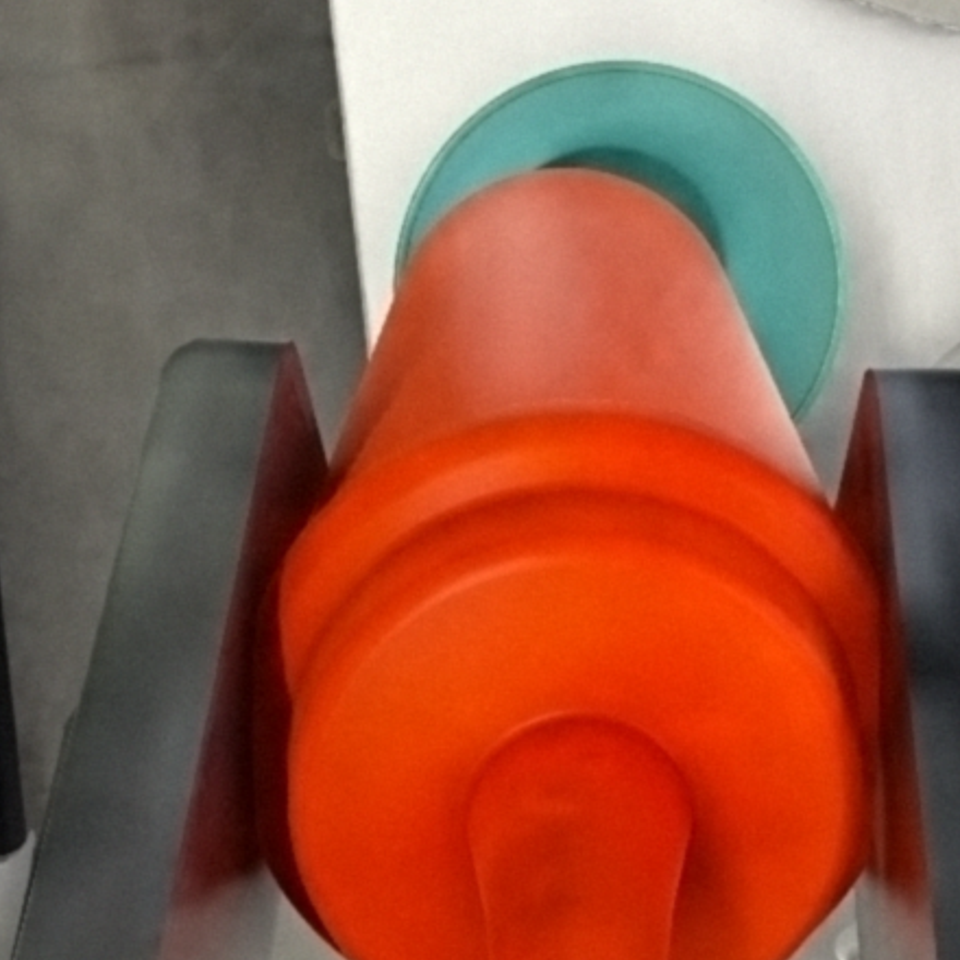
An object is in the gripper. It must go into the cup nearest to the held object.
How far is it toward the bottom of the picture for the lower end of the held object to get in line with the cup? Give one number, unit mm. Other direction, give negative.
-4.3
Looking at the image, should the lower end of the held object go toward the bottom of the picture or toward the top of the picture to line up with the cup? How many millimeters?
up, 4.3 mm
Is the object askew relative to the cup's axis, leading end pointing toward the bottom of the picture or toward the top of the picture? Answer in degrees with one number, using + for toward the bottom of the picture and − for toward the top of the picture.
-10
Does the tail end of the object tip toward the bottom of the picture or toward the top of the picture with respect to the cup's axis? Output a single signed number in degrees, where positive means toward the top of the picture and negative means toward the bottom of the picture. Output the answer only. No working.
-10
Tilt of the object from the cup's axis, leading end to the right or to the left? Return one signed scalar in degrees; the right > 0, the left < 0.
0
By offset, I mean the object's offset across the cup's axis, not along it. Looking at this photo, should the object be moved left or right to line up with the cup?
It should be moved right.
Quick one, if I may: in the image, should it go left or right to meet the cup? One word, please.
right
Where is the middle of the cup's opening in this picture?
[622, 289]
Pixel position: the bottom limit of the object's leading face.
[566, 496]
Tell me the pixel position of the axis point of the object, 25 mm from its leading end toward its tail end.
[567, 404]
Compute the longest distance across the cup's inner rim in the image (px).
435 px
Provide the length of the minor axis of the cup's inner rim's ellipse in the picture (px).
427 px
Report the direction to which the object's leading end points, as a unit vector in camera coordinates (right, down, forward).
[-0.10, -0.24, 0.97]
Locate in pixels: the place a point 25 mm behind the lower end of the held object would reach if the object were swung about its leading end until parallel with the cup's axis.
[566, 357]
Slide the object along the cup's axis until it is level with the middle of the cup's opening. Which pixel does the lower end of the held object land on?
[565, 329]
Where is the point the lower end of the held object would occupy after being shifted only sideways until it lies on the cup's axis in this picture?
[625, 292]
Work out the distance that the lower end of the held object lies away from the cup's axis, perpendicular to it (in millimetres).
7.5 mm
